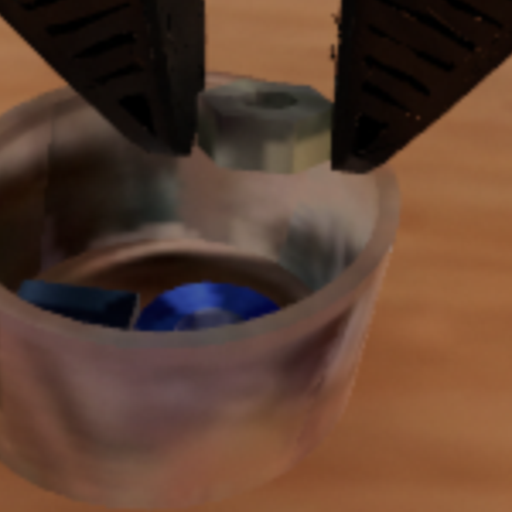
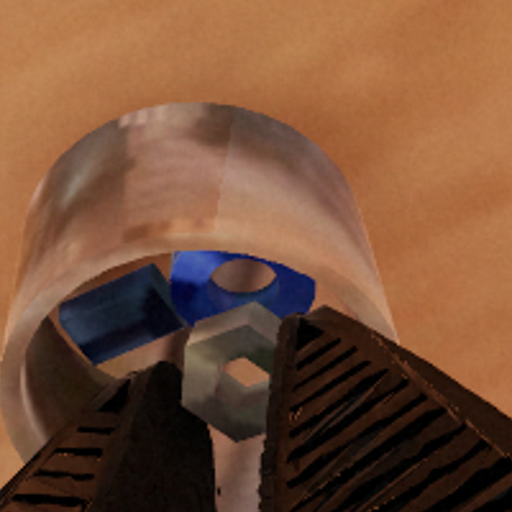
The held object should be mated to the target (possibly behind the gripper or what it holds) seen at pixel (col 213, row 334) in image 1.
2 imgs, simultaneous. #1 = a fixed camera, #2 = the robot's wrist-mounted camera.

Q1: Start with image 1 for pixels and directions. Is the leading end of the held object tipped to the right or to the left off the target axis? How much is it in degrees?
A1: left, 0.5°
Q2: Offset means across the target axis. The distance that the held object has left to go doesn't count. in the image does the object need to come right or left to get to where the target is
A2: left
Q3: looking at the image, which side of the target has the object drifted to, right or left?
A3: right
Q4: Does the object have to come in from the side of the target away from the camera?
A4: Yes
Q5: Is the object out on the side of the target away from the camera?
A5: Yes
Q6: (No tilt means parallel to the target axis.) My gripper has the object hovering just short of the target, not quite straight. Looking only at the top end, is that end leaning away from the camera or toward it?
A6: Away from the camera.
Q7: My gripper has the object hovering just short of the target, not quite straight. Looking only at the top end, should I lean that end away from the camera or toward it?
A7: Toward the camera.
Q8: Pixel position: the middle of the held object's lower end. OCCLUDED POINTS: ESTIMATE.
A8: [264, 151]
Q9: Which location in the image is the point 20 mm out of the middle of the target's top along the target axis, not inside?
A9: [217, 169]
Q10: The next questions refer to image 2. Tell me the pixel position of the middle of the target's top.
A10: [242, 288]
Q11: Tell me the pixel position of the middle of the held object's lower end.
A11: [249, 360]
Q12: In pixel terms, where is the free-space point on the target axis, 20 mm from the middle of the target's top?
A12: [241, 415]
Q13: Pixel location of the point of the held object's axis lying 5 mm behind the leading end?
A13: [241, 384]
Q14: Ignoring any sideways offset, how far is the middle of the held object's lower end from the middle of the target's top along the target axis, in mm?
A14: 18.9 mm
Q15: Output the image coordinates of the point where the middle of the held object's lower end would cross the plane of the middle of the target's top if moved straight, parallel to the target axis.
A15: [250, 241]
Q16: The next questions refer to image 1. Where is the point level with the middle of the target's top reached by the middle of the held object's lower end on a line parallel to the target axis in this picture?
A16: [257, 304]
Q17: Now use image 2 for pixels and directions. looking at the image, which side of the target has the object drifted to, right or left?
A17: right
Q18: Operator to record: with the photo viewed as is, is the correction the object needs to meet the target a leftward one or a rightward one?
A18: Leftward
